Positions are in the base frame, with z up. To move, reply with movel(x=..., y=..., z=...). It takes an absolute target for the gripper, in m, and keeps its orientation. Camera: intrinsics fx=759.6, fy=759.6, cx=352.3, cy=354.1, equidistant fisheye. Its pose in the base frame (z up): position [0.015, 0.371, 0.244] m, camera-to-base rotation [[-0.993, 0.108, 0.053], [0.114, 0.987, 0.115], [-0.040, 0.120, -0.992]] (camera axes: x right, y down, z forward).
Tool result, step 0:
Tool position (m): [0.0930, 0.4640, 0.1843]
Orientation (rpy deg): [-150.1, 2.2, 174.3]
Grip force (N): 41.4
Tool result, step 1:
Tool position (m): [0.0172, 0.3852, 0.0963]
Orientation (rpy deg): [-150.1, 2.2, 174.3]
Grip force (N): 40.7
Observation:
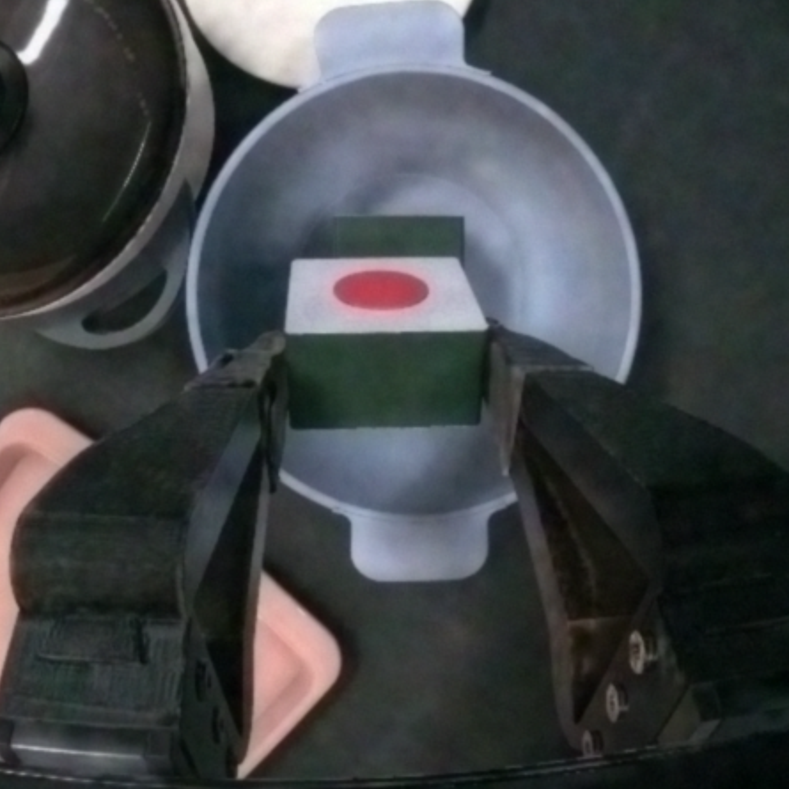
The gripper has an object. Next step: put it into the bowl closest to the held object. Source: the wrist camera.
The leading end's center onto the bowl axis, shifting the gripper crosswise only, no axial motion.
movel(x=0.0068, y=0.3864, z=0.0963)
